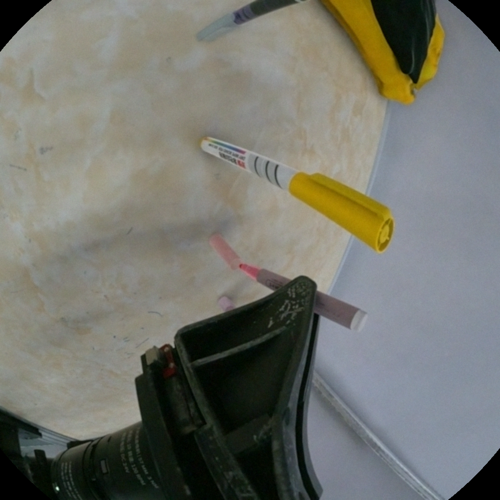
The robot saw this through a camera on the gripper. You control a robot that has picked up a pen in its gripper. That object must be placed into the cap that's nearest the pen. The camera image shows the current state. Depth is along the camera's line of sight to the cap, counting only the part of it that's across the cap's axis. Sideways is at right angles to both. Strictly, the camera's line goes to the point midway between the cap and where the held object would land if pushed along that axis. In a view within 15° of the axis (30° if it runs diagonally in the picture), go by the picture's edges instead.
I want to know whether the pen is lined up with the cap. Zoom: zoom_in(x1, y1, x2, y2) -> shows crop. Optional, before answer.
zoom_in(190, 210, 290, 310)
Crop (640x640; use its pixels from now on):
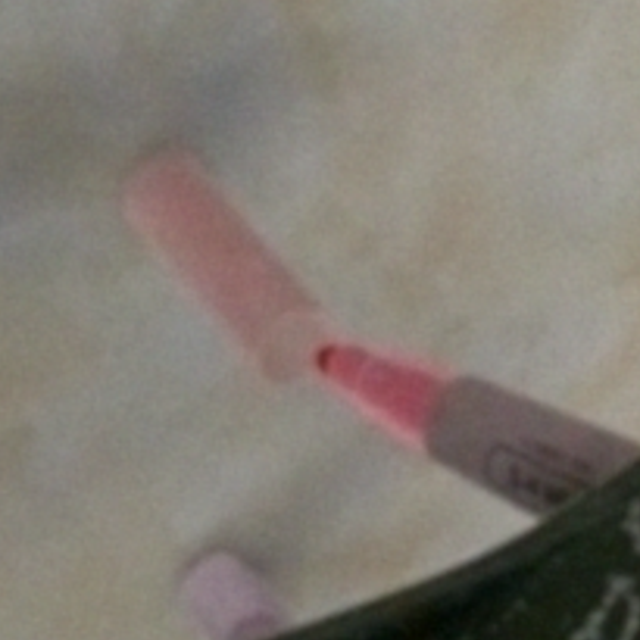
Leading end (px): (317, 352)
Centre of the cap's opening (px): (296, 348)
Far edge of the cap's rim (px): (314, 368)
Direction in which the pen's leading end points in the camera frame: [-0.63, -0.24, 0.74]
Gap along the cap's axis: 6.1 mm
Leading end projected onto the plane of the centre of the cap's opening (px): (293, 324)
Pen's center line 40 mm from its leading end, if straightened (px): (506, 567)

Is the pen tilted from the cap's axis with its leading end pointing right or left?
Left

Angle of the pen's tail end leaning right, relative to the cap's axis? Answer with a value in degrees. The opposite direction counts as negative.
15

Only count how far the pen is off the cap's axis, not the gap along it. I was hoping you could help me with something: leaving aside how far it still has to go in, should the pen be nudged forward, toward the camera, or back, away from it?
back

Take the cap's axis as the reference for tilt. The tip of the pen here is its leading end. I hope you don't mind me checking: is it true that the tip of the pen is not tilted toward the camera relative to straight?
Yes
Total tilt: 19°
